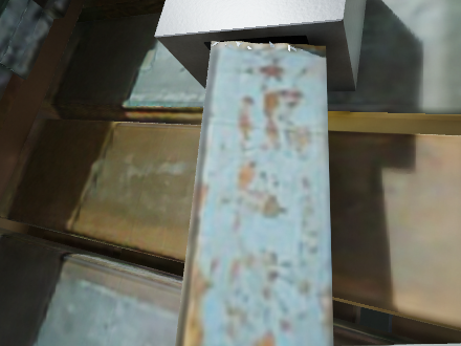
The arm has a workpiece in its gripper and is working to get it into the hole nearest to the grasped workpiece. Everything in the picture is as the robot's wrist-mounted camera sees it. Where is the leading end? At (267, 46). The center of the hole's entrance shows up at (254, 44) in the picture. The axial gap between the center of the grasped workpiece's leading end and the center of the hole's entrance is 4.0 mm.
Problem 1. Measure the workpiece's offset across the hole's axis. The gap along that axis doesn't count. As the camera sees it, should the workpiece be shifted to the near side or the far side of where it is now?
the far side
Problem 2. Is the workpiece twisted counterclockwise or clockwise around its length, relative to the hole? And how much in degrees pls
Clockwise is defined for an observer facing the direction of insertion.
20 degrees clockwise
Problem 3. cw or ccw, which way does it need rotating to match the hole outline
ccw
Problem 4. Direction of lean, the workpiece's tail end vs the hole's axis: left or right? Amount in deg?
7 degrees right
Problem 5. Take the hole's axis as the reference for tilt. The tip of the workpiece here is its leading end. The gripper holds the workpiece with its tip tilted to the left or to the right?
The tip is tilted to the left.
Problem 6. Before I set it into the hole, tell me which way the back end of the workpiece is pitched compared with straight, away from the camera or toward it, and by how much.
Toward the camera by 5°
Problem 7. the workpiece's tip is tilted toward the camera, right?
no
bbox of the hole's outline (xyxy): [203, 35, 310, 53]
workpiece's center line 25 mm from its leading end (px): (265, 104)
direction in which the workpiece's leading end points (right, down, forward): [0.07, -0.93, 0.36]
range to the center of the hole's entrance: 14.5 cm
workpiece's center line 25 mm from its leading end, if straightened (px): (255, 106)
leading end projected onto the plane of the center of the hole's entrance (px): (269, 37)
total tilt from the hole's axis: 9 degrees
